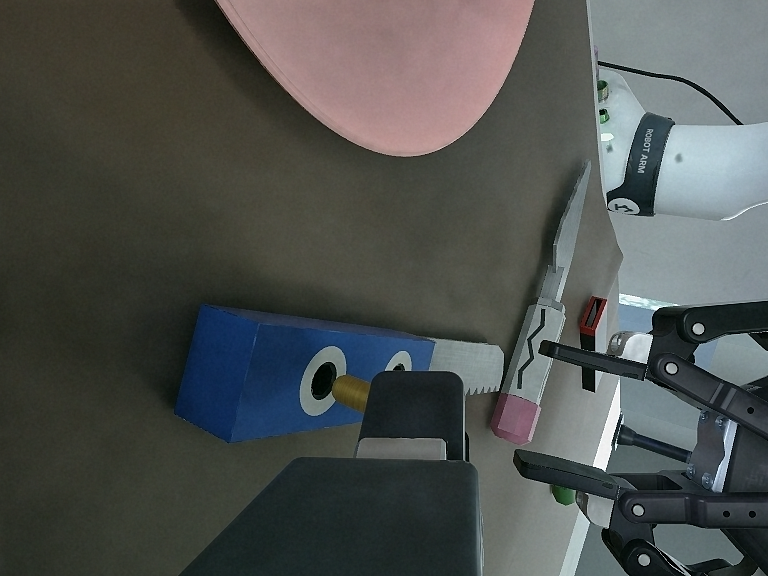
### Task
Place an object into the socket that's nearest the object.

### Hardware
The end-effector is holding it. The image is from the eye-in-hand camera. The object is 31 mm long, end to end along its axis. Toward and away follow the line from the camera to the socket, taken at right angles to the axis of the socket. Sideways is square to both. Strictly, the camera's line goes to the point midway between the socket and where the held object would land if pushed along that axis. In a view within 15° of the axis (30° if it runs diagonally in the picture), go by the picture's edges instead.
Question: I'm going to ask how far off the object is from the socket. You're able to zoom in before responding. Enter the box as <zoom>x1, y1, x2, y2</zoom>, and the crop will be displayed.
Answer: <zoom>250, 300, 380, 430</zoom>
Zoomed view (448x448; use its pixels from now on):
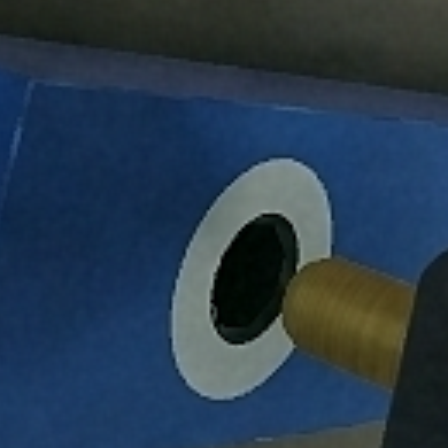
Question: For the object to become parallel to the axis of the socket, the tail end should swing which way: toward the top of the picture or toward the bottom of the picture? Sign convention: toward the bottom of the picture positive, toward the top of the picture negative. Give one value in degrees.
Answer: -1
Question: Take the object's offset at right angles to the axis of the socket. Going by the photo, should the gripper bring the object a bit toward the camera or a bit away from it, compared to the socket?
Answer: A bit away from the camera, 6.3 mm.
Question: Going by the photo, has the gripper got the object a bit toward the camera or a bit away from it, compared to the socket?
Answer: A bit toward the camera, 6.3 mm.
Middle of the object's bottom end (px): [304, 297]
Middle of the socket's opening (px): [256, 277]
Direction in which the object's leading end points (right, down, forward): [-0.82, -0.22, 0.53]
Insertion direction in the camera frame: [-0.83, -0.20, 0.52]
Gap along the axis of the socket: 9.4 mm
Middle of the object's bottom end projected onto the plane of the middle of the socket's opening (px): [215, 262]
